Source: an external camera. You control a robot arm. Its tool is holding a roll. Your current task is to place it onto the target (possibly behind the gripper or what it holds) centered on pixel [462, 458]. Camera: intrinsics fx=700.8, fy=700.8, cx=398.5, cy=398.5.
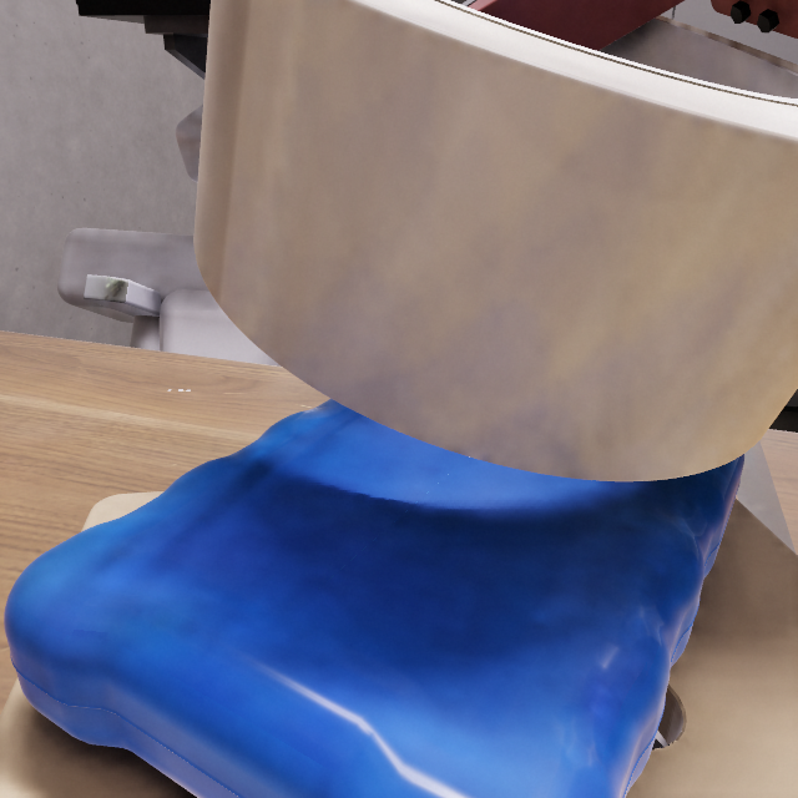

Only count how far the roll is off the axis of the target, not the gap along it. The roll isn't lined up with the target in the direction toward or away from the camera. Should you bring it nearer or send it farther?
Nearer

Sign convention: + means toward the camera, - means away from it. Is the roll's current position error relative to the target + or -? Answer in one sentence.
The error is -.

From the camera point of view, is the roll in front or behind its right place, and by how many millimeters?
Behind, 29 mm

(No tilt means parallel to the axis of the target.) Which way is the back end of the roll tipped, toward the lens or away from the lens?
Toward the lens

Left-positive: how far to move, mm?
4 mm

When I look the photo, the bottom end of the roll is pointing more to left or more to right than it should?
left

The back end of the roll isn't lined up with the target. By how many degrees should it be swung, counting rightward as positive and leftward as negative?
-14.3°
